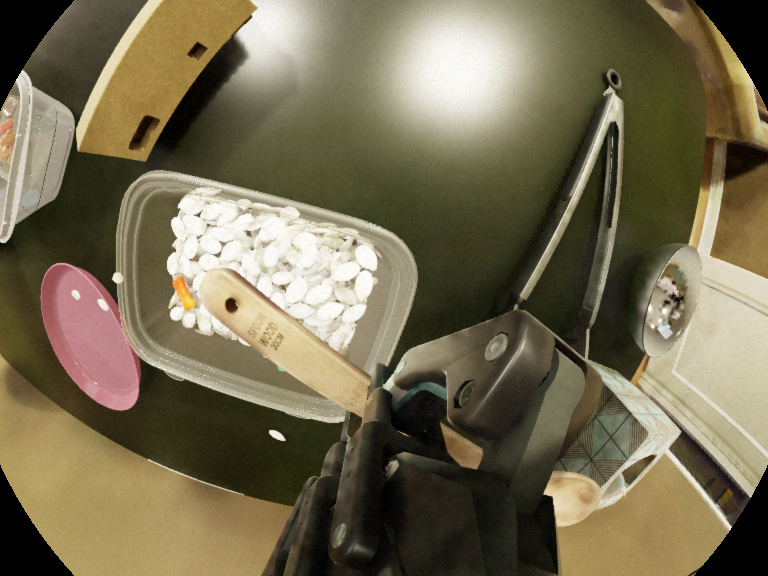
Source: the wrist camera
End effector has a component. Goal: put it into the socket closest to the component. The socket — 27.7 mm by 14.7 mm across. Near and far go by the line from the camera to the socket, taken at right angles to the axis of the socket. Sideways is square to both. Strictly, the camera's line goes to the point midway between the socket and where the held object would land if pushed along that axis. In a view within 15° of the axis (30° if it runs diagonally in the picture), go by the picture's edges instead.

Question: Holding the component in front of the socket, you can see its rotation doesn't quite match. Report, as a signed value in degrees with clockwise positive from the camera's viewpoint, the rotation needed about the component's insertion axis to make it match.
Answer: -9 degrees
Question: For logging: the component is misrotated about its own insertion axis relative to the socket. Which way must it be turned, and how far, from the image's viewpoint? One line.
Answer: counterclockwise 9 degrees
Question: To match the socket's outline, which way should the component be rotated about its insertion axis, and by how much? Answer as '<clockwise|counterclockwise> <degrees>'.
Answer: counterclockwise 9
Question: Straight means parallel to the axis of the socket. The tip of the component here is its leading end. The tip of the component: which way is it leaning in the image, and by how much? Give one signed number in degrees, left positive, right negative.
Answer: 15°
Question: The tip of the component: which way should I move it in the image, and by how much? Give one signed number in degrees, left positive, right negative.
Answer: -15°
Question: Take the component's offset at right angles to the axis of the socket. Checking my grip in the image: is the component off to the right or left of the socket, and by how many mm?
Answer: Left, 5.9 mm
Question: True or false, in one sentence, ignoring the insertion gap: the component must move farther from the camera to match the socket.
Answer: False, it must not move farther from the camera.
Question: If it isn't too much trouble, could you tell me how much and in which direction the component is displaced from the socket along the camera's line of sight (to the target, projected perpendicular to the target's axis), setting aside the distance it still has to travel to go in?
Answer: 3.2 mm away from the camera
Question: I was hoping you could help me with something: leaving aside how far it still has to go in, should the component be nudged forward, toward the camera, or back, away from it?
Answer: forward
